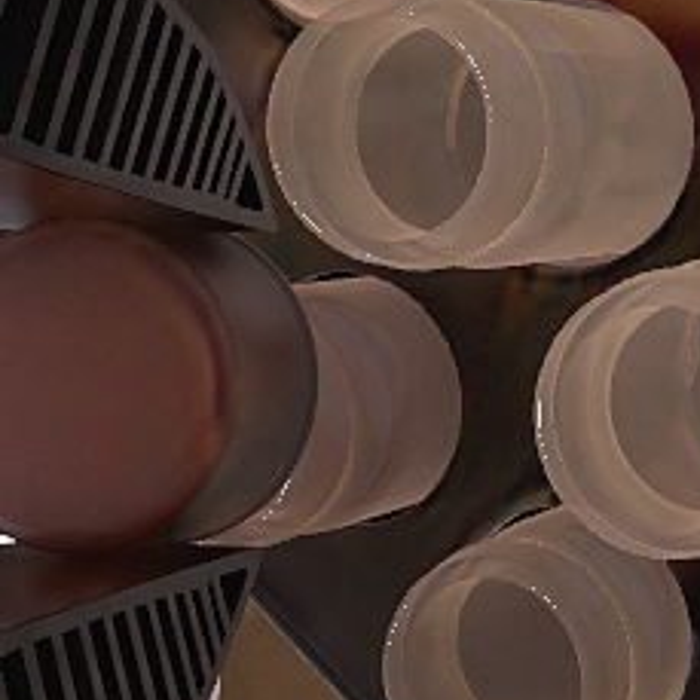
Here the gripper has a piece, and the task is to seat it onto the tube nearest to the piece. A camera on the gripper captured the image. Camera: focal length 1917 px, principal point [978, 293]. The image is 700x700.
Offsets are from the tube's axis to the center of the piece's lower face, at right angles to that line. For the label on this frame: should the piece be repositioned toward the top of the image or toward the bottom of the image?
Bottom
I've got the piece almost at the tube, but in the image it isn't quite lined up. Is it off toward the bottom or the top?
top
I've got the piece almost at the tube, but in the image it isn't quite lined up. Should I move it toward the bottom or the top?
bottom
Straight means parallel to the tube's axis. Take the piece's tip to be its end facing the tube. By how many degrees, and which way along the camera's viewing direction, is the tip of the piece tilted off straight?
8° away from the camera
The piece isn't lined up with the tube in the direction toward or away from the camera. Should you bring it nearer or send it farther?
Farther
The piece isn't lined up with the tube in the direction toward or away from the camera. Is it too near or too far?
Too near
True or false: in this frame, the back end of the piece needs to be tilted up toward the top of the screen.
False
